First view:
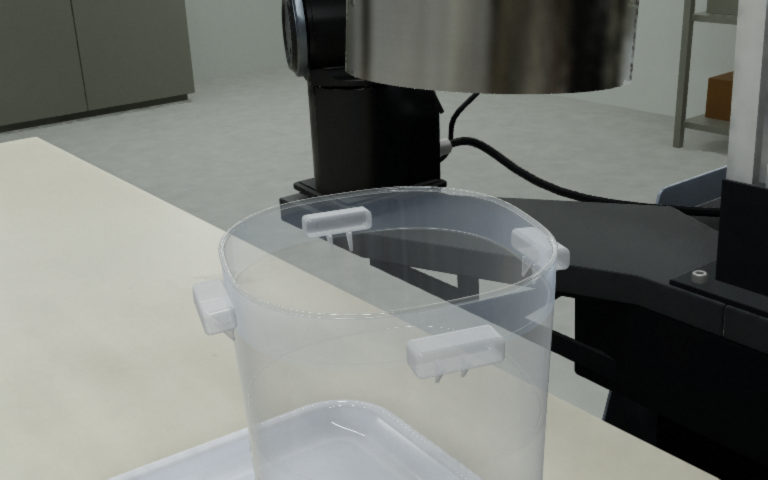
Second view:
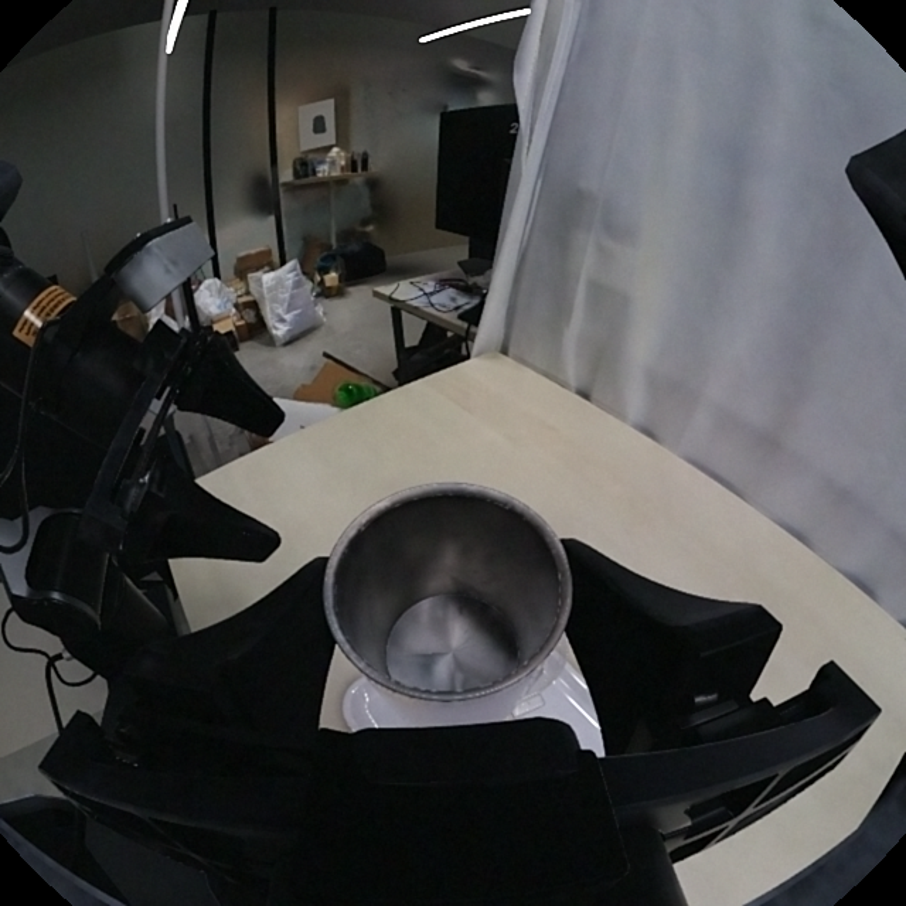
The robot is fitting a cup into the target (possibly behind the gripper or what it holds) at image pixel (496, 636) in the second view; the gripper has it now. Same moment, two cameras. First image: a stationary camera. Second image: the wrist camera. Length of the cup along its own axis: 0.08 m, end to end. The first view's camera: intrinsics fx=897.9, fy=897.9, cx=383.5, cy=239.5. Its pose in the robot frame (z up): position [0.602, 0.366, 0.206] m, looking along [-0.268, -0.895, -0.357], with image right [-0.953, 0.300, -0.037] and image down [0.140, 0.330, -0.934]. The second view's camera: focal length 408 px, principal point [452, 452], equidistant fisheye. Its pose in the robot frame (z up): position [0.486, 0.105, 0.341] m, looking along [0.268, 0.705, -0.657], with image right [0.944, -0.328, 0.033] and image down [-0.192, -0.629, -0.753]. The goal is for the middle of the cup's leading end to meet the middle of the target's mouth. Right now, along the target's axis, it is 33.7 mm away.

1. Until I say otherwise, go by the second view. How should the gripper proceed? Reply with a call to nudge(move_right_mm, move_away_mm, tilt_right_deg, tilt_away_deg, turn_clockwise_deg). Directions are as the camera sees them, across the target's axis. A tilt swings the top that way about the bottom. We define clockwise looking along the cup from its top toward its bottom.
nudge(17.9, 31.8, 2, 3, 0)
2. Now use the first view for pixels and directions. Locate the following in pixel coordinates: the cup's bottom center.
[486, 71]
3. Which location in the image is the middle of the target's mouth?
[387, 240]
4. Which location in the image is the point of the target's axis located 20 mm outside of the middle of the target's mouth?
[384, 157]
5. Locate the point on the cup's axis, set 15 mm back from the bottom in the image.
[489, 8]
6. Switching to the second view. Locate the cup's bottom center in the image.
[453, 660]
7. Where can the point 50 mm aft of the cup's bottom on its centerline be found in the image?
[449, 617]
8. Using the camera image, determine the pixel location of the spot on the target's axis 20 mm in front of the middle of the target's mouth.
[501, 620]
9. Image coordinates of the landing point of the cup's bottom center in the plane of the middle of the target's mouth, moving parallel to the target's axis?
[450, 682]
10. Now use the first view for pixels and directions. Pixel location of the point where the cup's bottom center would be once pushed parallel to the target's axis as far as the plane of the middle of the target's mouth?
[485, 201]
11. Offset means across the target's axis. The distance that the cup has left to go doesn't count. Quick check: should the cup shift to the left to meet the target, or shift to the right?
It should shift to the left.
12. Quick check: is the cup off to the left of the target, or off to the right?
It's off to the right.
